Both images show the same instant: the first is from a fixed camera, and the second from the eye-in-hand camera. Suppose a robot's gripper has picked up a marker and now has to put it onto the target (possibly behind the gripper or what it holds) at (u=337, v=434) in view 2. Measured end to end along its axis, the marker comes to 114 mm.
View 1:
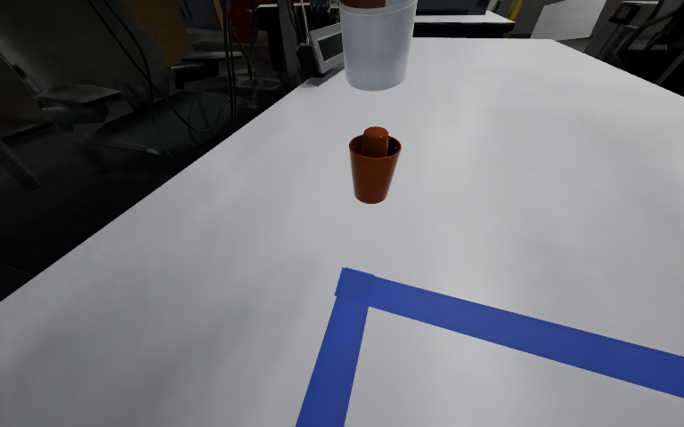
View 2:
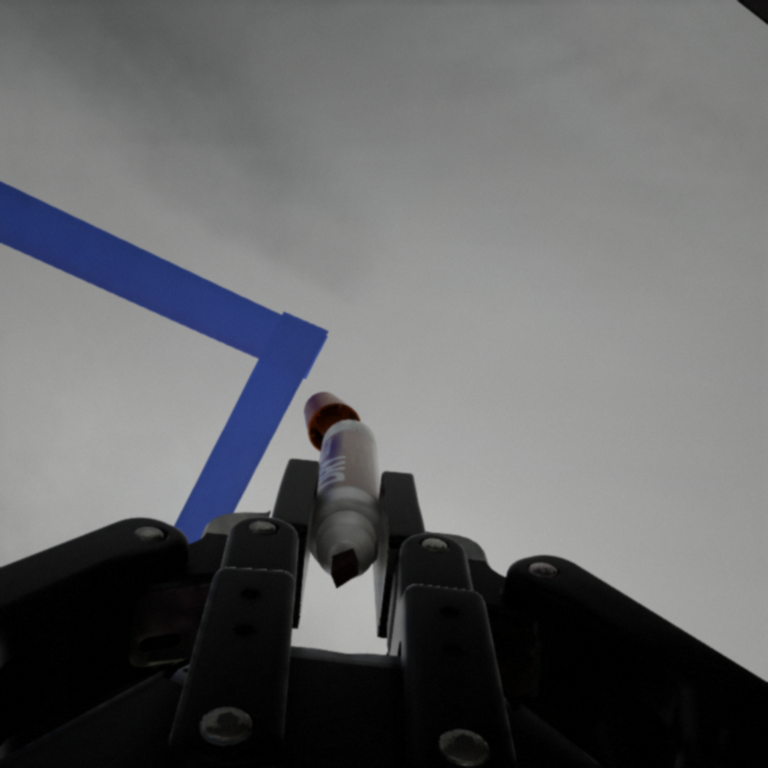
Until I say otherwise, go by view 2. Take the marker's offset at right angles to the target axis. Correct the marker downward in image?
Yes
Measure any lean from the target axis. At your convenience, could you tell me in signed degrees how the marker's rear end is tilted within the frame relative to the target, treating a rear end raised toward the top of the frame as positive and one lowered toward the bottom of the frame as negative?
+8°
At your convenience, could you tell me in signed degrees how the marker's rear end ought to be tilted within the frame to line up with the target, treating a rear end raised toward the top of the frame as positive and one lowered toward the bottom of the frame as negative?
-8°
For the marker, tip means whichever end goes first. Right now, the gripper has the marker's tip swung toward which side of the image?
Right
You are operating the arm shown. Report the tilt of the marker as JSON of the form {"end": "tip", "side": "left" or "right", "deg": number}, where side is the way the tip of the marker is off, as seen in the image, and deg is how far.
{"end": "tip", "side": "right", "deg": 12}
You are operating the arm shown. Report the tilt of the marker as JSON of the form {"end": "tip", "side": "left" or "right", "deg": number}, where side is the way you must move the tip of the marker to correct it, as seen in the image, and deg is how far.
{"end": "tip", "side": "left", "deg": 12}
